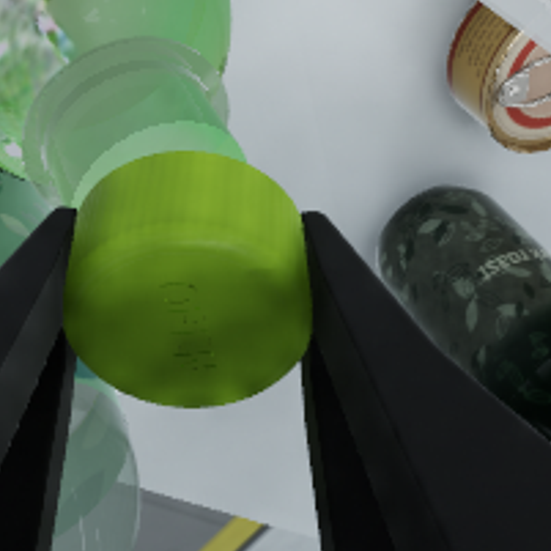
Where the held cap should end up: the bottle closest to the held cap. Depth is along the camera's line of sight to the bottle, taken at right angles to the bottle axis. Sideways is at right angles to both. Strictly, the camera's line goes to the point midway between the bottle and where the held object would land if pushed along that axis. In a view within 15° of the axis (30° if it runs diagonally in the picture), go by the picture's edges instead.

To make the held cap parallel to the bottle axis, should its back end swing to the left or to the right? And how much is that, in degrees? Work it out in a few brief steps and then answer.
Leading end at (188, 242)
10 mm back along its center line: (186, 304)
If it were straight, that would be at (218, 300)
The difference has a component of 30.2 px to the left
At about 8.41 px/mm, that's 30.2 / 8.41 = 3.6 mm
Its back end leans asin(3.6 / 10) = 21° that way, so its leading end points to the right
Answer: right, 21 degrees

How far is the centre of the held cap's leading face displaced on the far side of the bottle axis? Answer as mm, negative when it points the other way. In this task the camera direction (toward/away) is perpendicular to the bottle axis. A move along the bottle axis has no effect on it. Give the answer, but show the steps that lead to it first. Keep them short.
Leading end at (188, 242), bottle at (162, 201)
Gap along the axis ≈ 6.0 mm
Pushed straight on, it lands at (173, 212)
Its miss has a component of 14.8 px further from the camera
Scale that way ≈ 5.28 px/mm
Offset = 14.8 / 5.28 = 2.8 mm
Answer: 2.8
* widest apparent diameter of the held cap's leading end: 231 px
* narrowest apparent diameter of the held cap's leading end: 172 px
